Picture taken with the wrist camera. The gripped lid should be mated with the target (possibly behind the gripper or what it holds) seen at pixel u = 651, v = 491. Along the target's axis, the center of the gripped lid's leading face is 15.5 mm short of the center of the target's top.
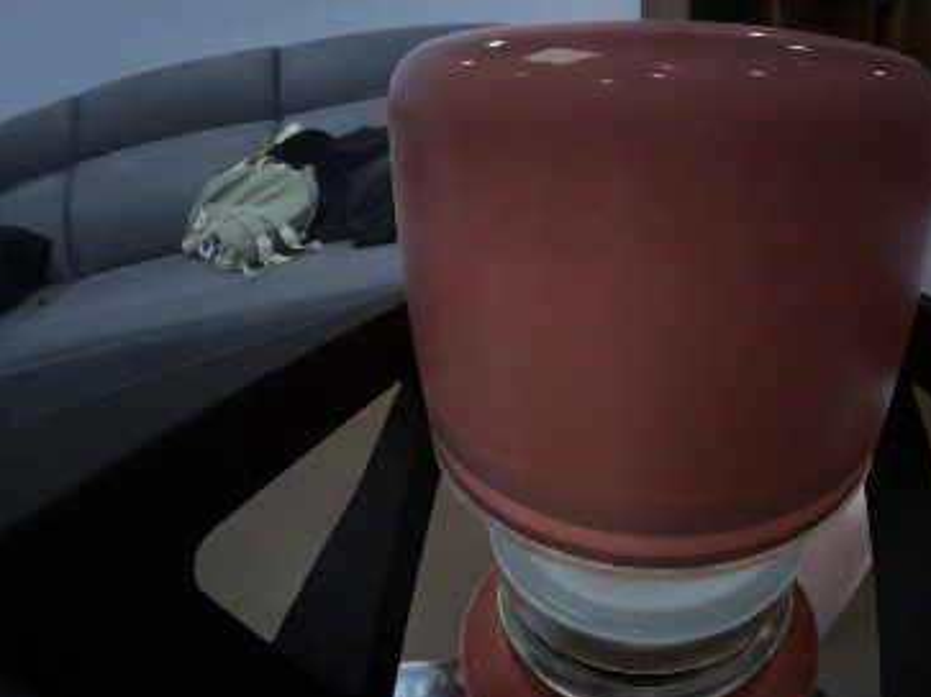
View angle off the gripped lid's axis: 53°
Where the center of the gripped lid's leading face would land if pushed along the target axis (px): [649, 472]
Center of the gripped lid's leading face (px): [654, 396]
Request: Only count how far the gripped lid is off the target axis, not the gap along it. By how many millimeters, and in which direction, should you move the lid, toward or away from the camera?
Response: 4.4 mm toward the camera
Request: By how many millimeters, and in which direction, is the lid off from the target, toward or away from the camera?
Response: 4.4 mm away from the camera
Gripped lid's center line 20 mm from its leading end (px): [661, 269]
